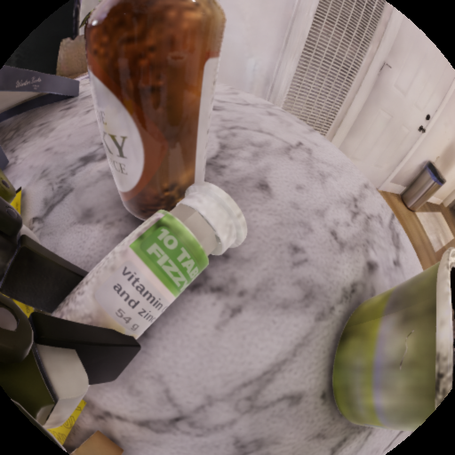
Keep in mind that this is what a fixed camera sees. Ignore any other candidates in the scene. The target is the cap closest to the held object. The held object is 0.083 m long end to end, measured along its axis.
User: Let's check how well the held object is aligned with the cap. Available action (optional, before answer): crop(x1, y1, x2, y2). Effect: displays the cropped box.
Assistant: crop(100, 160, 290, 350)
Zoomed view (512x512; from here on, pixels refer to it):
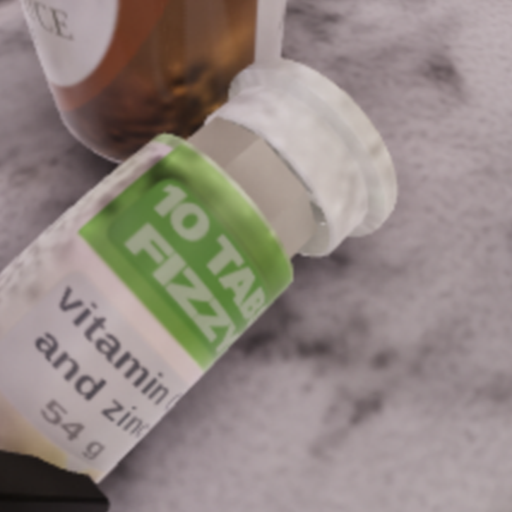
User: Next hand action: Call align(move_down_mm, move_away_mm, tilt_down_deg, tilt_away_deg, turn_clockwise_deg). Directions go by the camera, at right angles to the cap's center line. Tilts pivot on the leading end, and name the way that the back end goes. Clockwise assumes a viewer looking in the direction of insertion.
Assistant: align(1.8, 1.9, 0, -1, 0)
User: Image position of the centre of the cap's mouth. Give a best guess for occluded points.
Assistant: (263, 190)
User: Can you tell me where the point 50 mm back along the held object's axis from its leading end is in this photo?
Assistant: (12, 413)
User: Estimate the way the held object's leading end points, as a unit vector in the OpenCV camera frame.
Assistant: [0.62, -0.62, 0.48]
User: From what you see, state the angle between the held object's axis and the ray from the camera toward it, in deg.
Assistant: 67.9°
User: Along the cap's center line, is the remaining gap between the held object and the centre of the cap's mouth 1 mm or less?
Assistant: yes
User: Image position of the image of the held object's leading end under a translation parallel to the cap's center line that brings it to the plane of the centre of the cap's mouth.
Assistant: (259, 178)
